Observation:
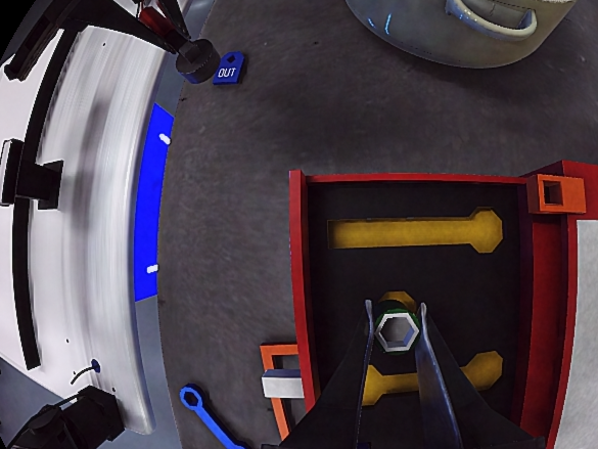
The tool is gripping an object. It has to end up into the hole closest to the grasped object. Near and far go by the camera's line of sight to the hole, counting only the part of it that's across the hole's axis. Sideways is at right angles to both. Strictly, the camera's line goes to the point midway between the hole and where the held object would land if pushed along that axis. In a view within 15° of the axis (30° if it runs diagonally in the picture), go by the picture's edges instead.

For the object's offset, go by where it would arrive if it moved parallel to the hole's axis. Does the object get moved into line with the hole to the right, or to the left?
right
